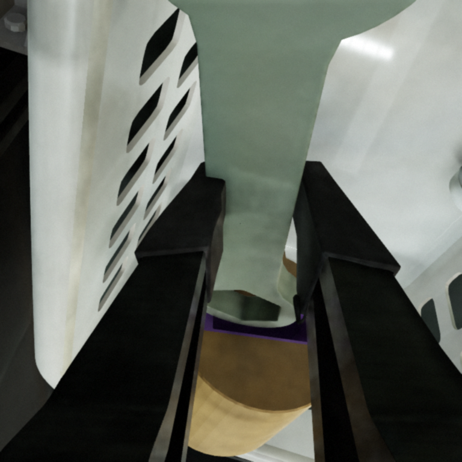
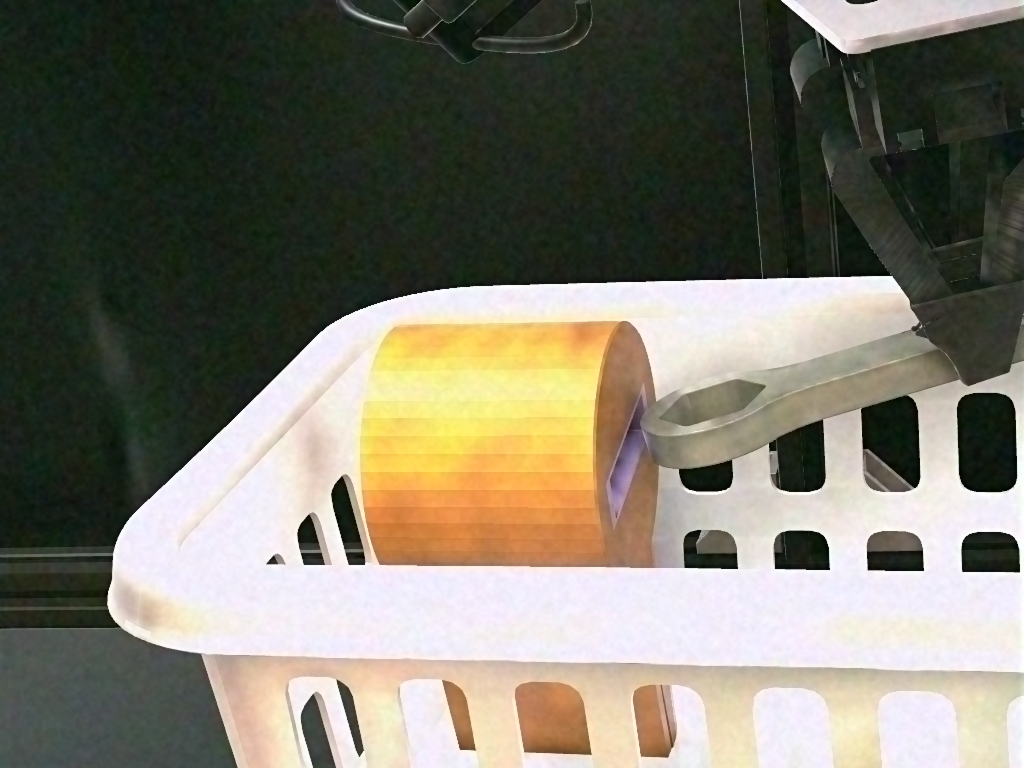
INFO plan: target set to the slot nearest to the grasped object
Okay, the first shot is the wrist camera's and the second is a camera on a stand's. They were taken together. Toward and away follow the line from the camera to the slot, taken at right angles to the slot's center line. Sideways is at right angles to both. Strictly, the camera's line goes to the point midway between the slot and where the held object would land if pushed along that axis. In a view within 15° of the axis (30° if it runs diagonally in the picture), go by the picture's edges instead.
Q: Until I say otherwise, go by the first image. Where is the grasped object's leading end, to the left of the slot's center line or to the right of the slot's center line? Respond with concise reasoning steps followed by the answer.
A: Leading end at [242, 312], slot at [264, 321]
Gap along the axis ≈ 2.1 mm
Pushed straight in, it lands at [240, 314]
Its miss has a component of 23.3 px to the left
Scale that way ≈ 2.77 px/mm
Offset = 23.3 / 2.77 = 8.4 mm
So: left
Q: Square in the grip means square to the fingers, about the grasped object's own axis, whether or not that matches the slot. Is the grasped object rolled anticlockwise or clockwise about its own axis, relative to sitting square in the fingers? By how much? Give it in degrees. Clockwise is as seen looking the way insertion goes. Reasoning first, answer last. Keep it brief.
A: Across its leading end, its midline runs from [222, 307] to [262, 316]
Square in the fingers, that would run from [222, 311] to [262, 313]
So it's rolled about 10° clockwise
So: 10 degrees clockwise
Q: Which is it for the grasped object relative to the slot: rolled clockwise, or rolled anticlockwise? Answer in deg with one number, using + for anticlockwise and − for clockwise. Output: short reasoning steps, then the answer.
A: Across its leading end, its midline runs from [222, 307] to [262, 316]
Matched to the slot, that would run from [222, 311] to [262, 312]
So it's rolled about 11° clockwise
So: -11
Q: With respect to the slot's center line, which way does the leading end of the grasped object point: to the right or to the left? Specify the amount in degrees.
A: 8 degrees right
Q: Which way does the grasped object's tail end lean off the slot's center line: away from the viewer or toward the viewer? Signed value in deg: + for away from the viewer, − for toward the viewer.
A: -16
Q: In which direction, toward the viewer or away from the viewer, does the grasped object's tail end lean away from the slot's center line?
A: toward
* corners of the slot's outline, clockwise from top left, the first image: [213, 300], [311, 315], [314, 343], [212, 328]
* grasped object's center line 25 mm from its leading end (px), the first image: [245, 285]
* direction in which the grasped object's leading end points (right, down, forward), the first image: [-0.02, 0.47, 0.88]
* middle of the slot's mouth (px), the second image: [629, 454]
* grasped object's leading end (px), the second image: [645, 439]
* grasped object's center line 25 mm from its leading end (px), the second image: [742, 411]
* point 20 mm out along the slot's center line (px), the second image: [709, 454]
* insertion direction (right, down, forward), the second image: [-0.96, 0.01, 0.29]
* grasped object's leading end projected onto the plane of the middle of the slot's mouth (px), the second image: [637, 439]
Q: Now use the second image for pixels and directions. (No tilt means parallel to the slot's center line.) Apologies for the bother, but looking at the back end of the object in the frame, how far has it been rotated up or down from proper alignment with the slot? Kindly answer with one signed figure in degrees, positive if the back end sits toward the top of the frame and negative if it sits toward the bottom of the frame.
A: +16°
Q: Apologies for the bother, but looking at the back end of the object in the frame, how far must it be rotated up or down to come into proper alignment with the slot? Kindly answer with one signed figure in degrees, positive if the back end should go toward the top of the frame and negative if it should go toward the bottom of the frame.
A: -16°
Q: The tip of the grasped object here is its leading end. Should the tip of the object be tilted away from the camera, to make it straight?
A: Yes
